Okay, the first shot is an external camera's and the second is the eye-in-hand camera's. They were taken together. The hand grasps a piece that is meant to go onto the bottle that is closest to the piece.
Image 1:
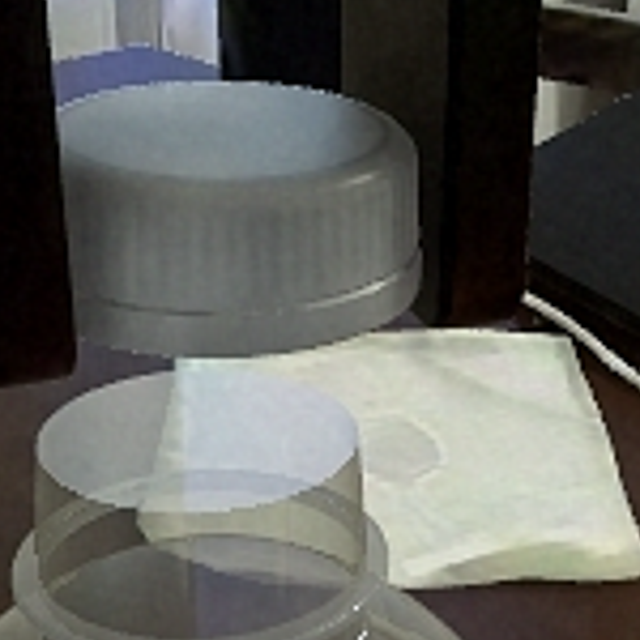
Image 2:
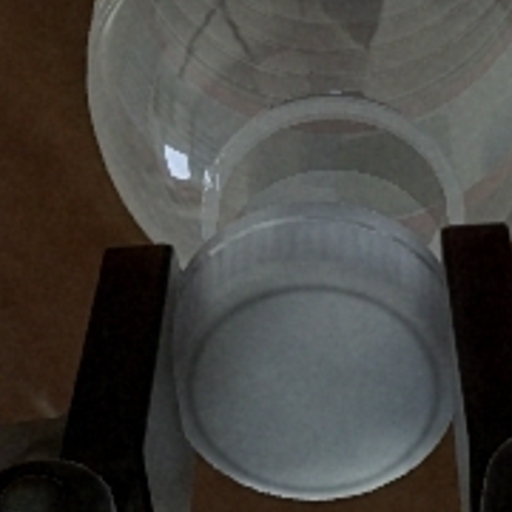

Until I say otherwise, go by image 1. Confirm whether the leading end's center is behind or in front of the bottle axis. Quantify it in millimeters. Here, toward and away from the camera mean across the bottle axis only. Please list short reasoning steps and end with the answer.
Image 1: leading end at (225, 280), bottle at (200, 435)
Image 2: leading end at (315, 324), bottle at (333, 270)
Let g be the gap along the axis, d the offset away from image 1's camera, and s the offset to the right in image 1
s ≈ 2.1 mm
In image 1 it looks 11.4 mm out along the axis: 0.89 g + 0.45 d = 11.4
In image 2 it looks 5.4 mm out along the axis: 0.53 g + 0.84 d - 0.16 s = 5.4
Solving: g = 13.7 mm, d = -1.8 mm
So: in front, 1.8 mm

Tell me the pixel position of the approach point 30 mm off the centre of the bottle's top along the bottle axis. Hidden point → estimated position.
(189, 58)

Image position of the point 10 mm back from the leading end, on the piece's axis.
(222, 151)

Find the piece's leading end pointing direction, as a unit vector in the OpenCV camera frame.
[-0.07, 0.91, 0.40]

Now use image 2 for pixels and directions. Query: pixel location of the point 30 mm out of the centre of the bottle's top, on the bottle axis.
(333, 439)

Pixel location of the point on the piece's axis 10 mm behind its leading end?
(314, 381)

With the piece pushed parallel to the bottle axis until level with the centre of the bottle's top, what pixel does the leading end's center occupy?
(316, 253)

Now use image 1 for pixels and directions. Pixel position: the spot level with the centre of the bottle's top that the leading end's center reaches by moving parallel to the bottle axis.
(229, 443)

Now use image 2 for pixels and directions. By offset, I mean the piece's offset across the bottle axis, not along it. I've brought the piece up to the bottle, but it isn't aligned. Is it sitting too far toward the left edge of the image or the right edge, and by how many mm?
The left edge, 1.8 mm

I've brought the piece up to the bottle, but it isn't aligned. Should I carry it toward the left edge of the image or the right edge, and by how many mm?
The right edge, 1.8 mm
